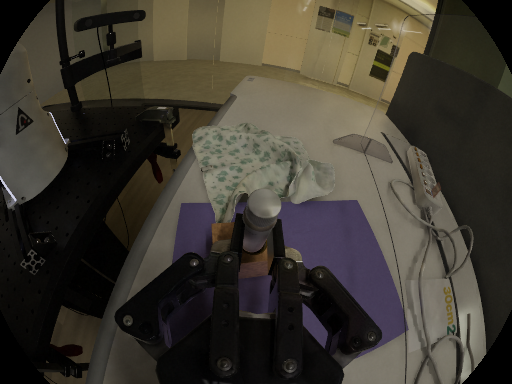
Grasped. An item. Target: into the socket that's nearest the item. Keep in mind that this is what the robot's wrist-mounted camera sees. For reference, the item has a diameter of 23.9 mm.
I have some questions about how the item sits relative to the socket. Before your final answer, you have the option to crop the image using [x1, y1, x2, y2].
[190, 160, 320, 290]
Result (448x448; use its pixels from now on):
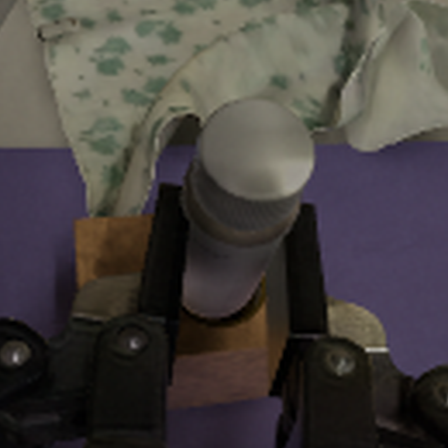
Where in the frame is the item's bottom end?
(212, 278)
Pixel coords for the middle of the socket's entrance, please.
(218, 284)
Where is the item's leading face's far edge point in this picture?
(221, 241)
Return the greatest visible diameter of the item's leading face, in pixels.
84
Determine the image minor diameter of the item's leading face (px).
78
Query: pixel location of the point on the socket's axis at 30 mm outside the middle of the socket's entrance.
(231, 233)
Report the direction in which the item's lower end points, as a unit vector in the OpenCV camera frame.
[-0.12, 0.52, 0.84]
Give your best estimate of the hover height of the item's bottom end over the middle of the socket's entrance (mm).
18.5
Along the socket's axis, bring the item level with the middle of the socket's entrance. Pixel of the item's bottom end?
(205, 306)
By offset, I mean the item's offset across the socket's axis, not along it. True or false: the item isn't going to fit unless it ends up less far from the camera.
False
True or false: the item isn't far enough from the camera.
True
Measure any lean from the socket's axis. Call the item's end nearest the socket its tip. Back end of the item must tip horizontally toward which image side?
Left
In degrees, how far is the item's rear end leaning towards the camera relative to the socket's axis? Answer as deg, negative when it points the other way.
10
